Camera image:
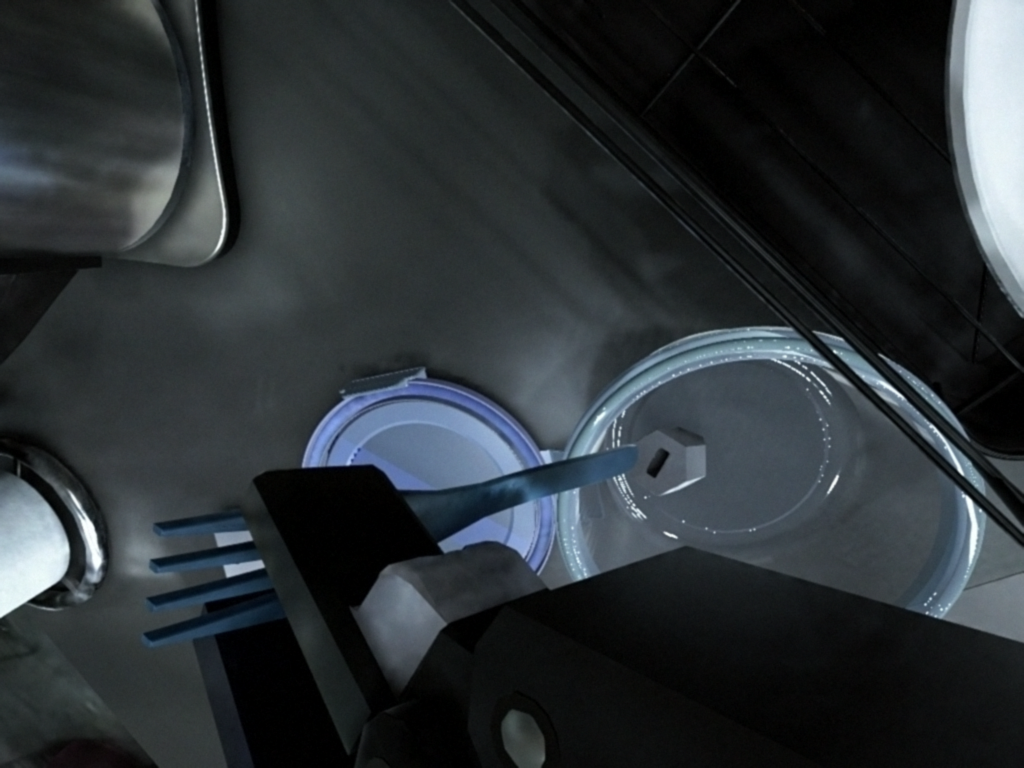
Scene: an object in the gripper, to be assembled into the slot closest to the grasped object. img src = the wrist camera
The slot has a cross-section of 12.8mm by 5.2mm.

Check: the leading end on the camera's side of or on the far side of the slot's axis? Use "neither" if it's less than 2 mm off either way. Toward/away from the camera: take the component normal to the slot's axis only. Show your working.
Leading end at (635, 455), slot at (657, 462)
Gap along the axis ≈ 24.0 mm
Pushed straight in, it lands at (654, 453)
Its miss has a component of 1.1 px away from the camera
Scale that way ≈ 2.33 px/mm
Offset = 1.1 / 2.33 = 0.5 mm
So: neither

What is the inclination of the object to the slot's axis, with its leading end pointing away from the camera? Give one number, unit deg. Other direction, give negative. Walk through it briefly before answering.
Leading end at (635, 455)
50 mm back along its center line: (575, 472)
If it were straight, that would be at (579, 462)
The difference has a component of 6.1 px away from the camera
At about 2.94 px/mm, that's 6.1 / 2.94 = 2.1 mm
Its tail end leans asin(2.1 / 50) = 2° that way, so its leading end points towards the camera
So: -2

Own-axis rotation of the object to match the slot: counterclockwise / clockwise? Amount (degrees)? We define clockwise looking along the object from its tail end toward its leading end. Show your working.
Across its leading end, its midline runs from (633, 463) to (636, 447)
Matched to the slot, that would run from (631, 462) to (638, 448)
So it's rolled about 15° counterclockwise
So: clockwise, 15°

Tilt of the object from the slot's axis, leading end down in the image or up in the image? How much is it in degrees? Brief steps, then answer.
Leading end at (635, 455)
50 mm back along its center line: (575, 472)
If it were straight, that would be at (579, 462)
The difference has a component of 9.9 px down in the image
At about 3.3 px/mm, that's 9.9 / 3.3 = 3.0 mm
Its tail end leans asin(3.0 / 50) = 3° that way, so its leading end points up in the image
So: up, 3°

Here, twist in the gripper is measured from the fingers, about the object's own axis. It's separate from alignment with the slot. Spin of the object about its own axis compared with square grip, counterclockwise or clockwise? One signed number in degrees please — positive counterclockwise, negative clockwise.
21
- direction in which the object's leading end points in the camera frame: [0.56, 0.01, 0.83]
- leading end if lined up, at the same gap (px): (638, 465)
